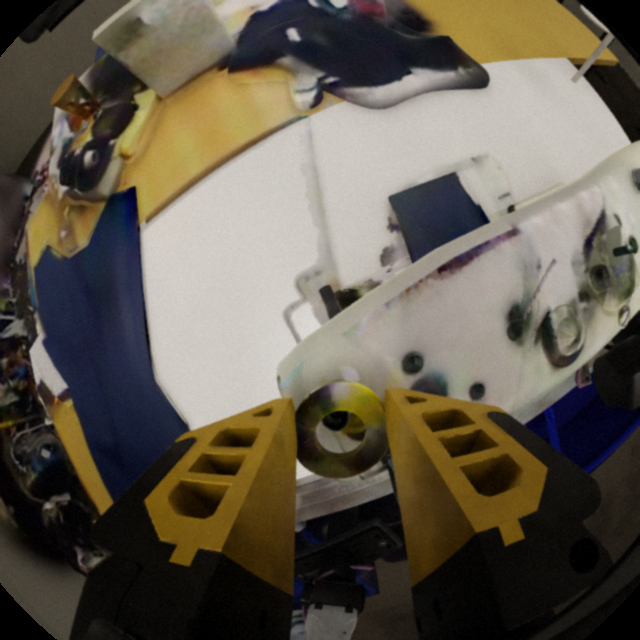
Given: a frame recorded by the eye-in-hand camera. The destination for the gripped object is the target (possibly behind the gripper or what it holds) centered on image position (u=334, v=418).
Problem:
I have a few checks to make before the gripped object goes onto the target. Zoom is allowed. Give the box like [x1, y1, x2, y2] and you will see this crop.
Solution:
[290, 330, 450, 490]
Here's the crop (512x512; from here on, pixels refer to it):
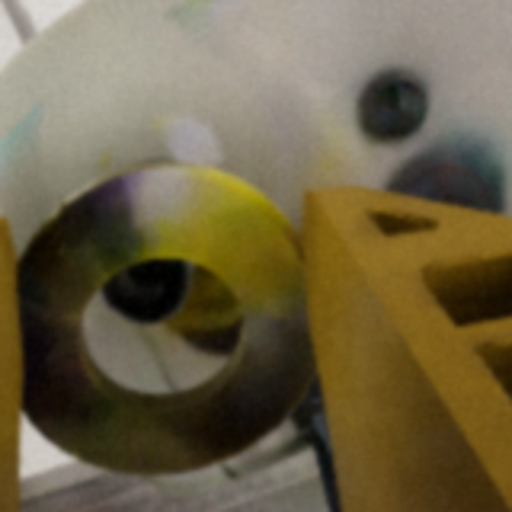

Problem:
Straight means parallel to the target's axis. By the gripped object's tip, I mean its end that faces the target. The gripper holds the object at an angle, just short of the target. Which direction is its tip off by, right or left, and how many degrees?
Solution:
Left, 4.2 degrees

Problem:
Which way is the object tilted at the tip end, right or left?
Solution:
Left

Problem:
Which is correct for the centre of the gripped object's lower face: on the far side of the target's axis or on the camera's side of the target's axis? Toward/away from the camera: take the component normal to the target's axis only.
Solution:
far side

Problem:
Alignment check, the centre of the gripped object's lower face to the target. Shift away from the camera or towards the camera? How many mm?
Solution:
1.9 mm towards

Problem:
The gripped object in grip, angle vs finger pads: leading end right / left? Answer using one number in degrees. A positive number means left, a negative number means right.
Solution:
-0.3

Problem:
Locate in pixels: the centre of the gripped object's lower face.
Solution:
(158, 320)

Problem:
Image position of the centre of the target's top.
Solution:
(142, 283)

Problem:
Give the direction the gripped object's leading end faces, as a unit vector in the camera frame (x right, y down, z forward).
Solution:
[0.05, 0.03, 1.00]

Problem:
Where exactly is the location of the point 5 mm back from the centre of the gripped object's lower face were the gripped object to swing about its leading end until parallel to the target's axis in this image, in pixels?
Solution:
(155, 338)

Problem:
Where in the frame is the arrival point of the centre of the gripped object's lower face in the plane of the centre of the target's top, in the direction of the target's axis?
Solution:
(162, 302)
